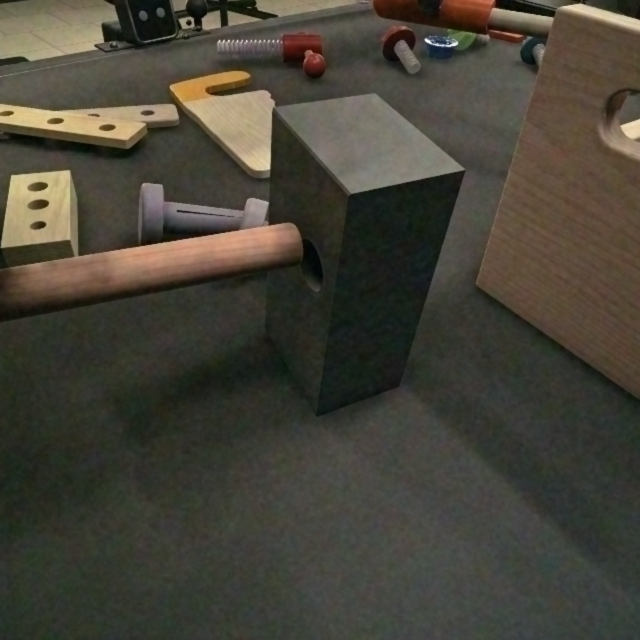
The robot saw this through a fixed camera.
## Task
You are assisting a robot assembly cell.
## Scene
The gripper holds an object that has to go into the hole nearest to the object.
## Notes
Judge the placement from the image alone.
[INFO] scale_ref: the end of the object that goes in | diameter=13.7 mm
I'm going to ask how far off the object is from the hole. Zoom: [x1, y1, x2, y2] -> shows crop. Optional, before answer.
[110, 110, 380, 380]
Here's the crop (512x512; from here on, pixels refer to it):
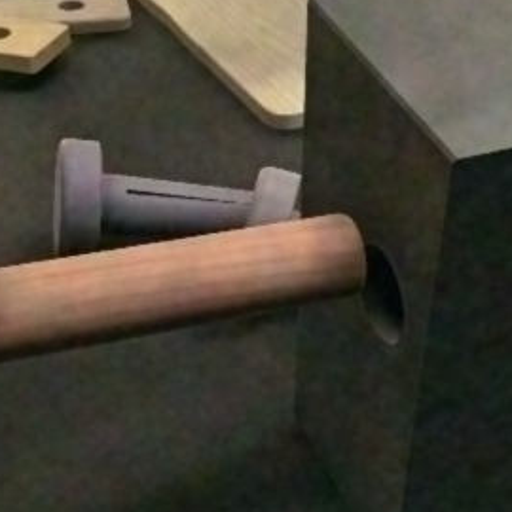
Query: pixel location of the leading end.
[354, 253]
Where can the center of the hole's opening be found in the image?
[379, 294]
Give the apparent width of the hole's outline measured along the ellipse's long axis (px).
102
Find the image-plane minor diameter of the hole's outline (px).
39
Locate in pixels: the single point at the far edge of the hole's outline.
[361, 298]
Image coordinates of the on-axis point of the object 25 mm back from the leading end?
[205, 280]
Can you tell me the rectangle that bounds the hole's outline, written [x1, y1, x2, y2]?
[357, 244, 403, 343]
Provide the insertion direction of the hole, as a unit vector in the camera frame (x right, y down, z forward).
[0.89, -0.27, 0.37]
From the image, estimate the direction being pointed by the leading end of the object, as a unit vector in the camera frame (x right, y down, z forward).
[0.92, -0.21, 0.33]
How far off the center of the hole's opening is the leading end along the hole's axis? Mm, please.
5 mm
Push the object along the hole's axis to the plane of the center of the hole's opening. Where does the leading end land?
[382, 247]
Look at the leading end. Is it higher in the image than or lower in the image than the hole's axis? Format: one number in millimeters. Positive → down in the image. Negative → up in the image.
-8
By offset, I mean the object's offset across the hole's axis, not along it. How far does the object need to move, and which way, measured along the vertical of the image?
8 mm toward the bottom
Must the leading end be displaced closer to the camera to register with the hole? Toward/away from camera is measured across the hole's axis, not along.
No
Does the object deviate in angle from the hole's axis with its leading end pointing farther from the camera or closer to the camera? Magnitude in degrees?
3 deg closer
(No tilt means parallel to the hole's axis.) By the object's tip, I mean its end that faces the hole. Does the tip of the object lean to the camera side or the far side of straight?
It leans to the camera side, by 3°.
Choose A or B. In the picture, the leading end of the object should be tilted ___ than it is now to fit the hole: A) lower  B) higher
B
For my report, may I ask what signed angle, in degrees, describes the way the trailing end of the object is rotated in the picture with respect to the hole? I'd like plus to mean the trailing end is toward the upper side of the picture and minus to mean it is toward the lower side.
+3°
